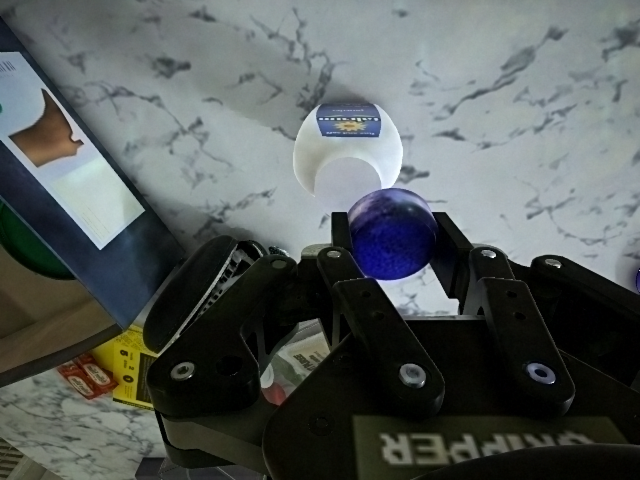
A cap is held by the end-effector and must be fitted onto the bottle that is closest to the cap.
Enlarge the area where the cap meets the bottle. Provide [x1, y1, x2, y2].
[270, 80, 530, 340]
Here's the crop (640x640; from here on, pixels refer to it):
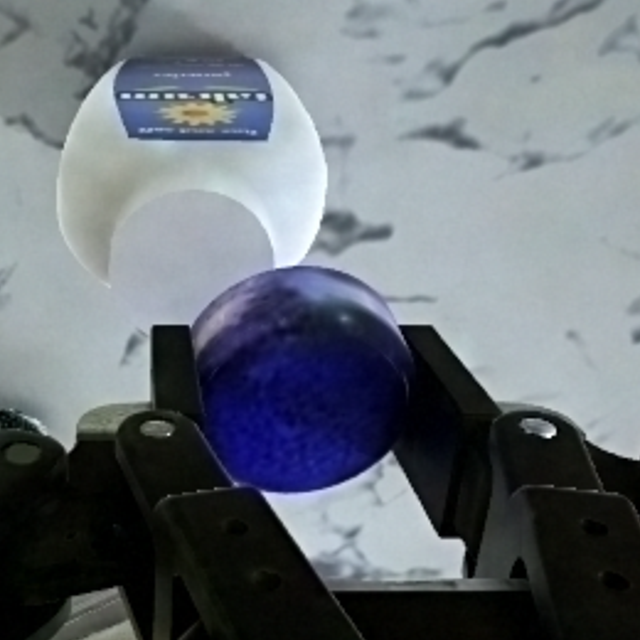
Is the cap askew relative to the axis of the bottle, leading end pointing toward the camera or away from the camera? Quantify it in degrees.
Toward, 7°
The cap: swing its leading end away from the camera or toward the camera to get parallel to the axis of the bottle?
Away
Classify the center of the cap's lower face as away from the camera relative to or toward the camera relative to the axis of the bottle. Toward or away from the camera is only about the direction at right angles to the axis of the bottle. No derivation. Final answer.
Away
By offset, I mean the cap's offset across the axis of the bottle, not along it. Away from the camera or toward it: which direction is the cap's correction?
Toward the camera.
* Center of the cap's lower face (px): (288, 361)
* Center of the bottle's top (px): (191, 270)
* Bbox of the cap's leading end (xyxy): [179, 265, 399, 443]
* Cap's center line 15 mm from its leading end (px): (302, 410)
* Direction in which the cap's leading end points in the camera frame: [-0.01, -0.59, 0.81]
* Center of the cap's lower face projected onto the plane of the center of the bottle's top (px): (272, 283)
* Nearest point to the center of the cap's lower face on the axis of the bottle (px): (191, 346)
